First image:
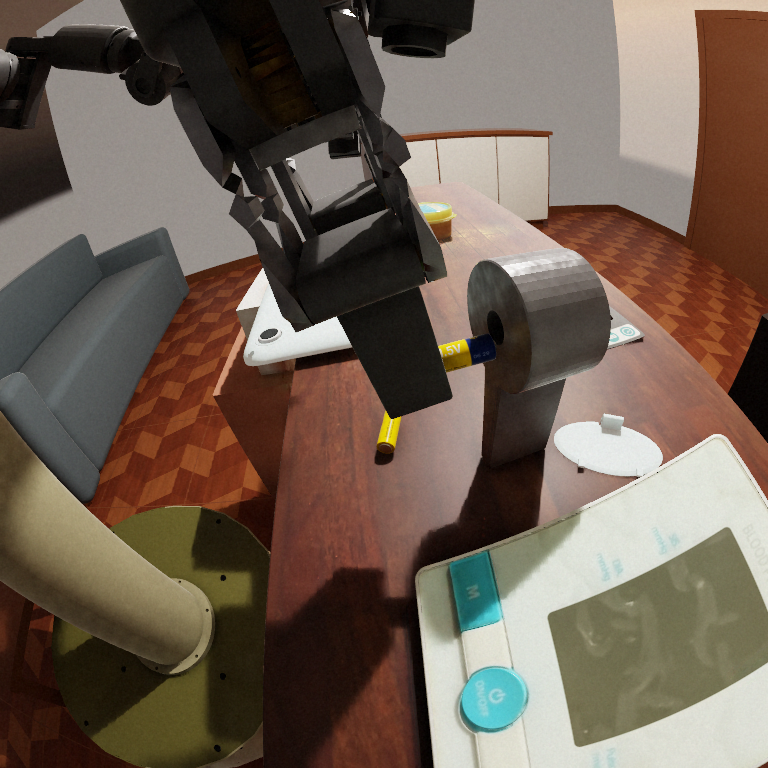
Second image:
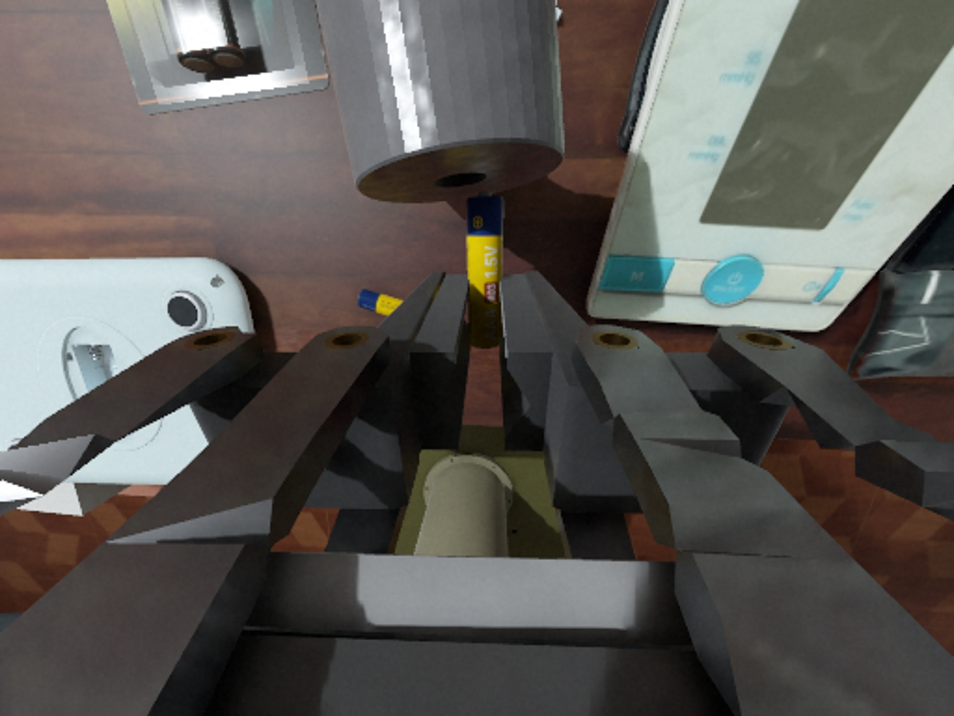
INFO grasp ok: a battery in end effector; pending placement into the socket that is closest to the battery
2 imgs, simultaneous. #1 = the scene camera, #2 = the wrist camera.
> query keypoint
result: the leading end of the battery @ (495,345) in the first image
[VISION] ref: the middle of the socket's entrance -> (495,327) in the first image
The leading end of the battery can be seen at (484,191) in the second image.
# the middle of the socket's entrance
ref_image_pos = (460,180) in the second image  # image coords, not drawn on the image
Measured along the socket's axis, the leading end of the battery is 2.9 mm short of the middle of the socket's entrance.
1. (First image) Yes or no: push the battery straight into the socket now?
No. Tilt the battery's rear end 10° closer to the camera, pivoting on its leading end. Shift the battery 6.4 mm up in the image and 2.6 mm farther from the camera. Then push it straight in.
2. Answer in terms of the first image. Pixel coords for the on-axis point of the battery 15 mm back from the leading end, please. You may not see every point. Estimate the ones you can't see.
(457,355)
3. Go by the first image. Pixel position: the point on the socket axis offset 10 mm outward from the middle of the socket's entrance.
(471,333)
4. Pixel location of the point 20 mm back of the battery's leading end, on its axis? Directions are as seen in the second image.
(484,267)
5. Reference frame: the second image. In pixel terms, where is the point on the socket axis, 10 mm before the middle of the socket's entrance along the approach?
(466,221)
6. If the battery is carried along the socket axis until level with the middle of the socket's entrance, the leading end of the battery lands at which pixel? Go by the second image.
(483,179)
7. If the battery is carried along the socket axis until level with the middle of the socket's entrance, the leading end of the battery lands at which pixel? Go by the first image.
(502,343)
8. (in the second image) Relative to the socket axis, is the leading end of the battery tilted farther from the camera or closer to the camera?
Closer
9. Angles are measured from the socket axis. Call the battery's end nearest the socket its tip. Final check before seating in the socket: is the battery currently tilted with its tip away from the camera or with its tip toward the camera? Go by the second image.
It is tilted with its tip 7° toward the camera.
